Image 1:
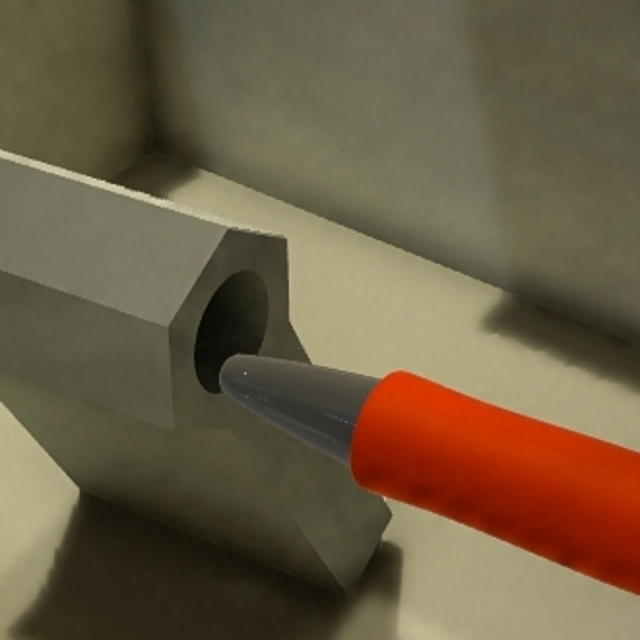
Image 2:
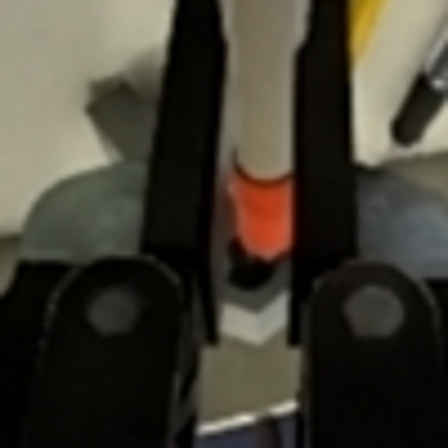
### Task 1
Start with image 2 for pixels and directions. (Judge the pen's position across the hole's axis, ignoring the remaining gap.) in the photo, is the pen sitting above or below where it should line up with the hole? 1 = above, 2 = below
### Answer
1

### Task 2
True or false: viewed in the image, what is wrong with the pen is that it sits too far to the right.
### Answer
True
